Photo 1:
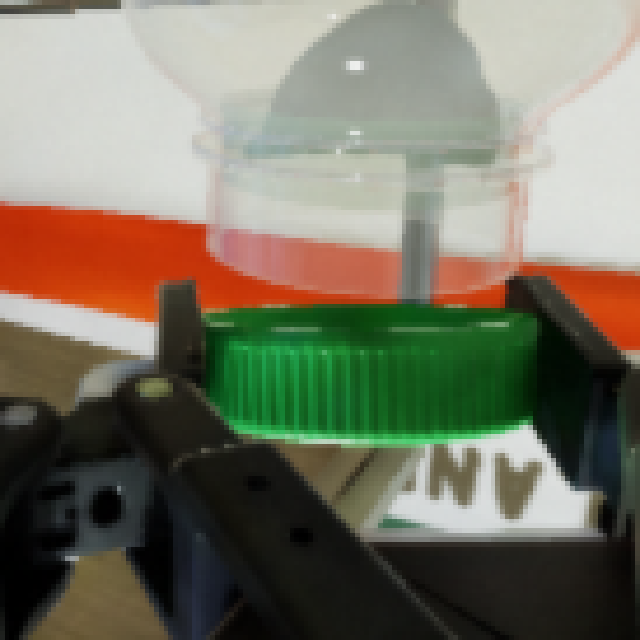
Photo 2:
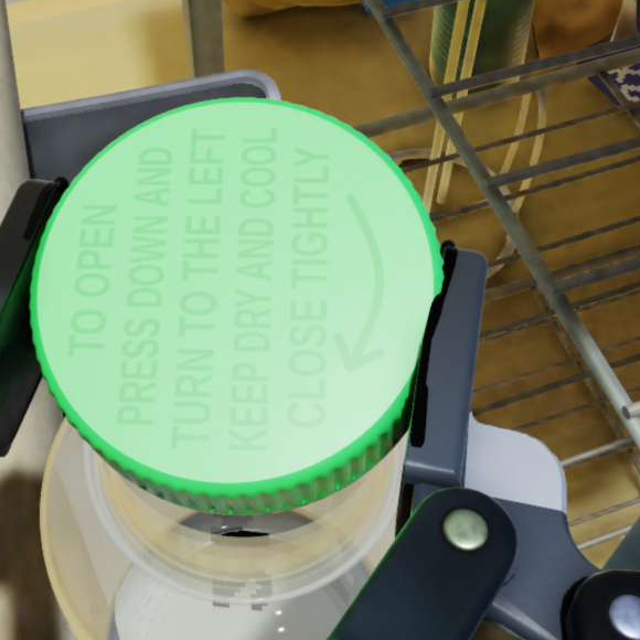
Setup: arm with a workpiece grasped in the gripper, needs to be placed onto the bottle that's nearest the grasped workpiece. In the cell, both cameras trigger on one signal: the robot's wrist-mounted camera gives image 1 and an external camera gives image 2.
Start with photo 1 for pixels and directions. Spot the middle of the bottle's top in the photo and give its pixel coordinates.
(357, 248)
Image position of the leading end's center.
(353, 314)
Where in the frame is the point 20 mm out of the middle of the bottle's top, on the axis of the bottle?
(351, 359)
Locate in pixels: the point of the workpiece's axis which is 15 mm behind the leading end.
(355, 400)
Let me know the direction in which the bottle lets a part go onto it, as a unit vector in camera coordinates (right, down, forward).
[-0.01, -0.96, -0.27]
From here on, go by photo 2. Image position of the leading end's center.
(244, 314)
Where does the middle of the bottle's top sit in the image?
(245, 391)
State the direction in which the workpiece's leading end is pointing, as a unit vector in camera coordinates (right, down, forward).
[0.09, 0.36, 0.93]
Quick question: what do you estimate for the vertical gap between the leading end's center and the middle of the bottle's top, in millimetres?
14.0 mm
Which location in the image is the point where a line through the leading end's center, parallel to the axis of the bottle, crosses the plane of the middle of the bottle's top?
(246, 360)
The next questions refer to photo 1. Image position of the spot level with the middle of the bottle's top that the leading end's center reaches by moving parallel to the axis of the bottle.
(357, 238)
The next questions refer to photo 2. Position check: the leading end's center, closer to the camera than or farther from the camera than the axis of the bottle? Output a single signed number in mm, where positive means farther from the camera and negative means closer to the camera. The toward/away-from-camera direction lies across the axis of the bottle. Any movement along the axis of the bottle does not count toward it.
5.8
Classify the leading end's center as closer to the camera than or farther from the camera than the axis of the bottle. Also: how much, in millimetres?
farther, 5.8 mm
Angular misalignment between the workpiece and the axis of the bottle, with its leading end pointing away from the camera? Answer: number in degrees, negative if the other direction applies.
16
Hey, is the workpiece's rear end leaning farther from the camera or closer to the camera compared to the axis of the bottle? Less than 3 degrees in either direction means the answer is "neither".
closer
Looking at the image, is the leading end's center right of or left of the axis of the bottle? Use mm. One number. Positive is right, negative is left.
0.3
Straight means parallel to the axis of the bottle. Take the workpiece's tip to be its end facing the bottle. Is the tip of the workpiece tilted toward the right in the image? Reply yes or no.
yes
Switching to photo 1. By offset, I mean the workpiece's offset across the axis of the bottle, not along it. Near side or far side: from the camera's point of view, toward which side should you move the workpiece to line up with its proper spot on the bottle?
Near side
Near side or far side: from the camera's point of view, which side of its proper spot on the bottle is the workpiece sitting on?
Far side
